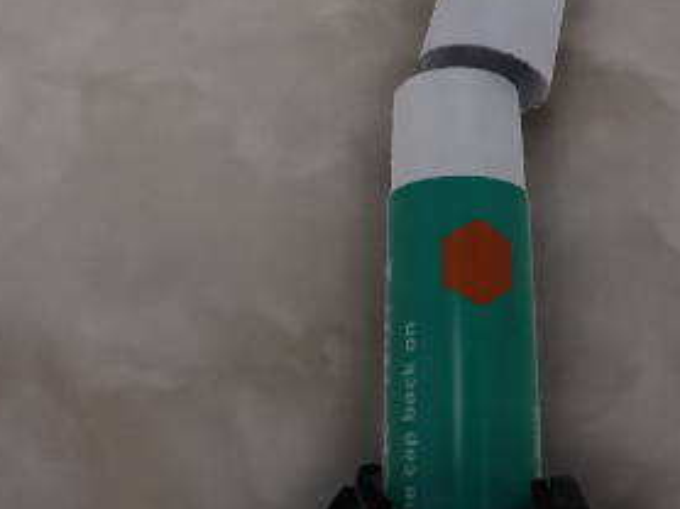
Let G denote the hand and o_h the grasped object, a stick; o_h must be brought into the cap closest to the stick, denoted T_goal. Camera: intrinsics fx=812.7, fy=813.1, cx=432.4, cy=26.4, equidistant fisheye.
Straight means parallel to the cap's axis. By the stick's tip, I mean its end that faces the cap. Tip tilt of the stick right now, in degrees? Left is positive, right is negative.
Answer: +14°

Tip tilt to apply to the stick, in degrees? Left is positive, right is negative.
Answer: -14°

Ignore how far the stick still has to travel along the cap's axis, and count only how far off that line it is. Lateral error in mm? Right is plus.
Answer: -3 mm
